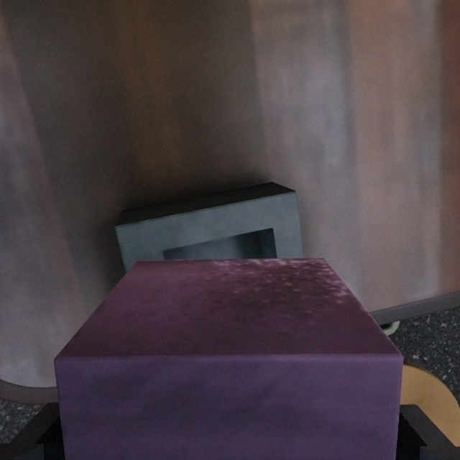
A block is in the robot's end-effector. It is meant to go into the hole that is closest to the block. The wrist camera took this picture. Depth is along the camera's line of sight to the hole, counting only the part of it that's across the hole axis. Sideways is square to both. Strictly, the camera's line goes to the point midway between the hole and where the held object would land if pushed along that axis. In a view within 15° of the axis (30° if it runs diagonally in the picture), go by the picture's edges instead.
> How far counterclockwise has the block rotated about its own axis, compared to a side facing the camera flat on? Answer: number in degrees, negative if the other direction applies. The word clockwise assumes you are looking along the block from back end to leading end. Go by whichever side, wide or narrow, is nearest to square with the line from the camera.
1.9
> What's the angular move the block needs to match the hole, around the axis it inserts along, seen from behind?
8.4 degrees counterclockwise
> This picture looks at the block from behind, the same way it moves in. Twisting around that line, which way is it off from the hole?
Clockwise.
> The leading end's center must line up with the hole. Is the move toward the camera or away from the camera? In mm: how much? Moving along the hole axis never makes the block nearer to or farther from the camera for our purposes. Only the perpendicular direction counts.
away, 15.0 mm
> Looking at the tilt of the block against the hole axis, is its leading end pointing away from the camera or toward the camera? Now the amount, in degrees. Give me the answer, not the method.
away, 4.9°
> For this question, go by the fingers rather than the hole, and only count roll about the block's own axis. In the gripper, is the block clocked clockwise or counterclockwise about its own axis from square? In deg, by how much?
counterclockwise, 0.8°
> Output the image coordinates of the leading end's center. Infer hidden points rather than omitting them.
(231, 345)
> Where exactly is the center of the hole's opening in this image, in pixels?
(226, 292)
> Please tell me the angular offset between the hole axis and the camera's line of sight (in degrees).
24.2°
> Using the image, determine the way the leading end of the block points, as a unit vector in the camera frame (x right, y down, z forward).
[0.01, -0.21, 0.98]
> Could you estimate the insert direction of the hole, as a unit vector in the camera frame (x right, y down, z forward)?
[-0.18, -0.22, 0.96]
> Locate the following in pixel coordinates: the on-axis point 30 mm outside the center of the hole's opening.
(240, 322)
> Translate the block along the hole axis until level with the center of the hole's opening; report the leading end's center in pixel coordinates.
(203, 268)
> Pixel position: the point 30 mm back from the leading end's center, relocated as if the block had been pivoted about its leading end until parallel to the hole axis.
(258, 420)
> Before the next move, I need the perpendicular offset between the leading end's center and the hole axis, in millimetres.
16.0 mm
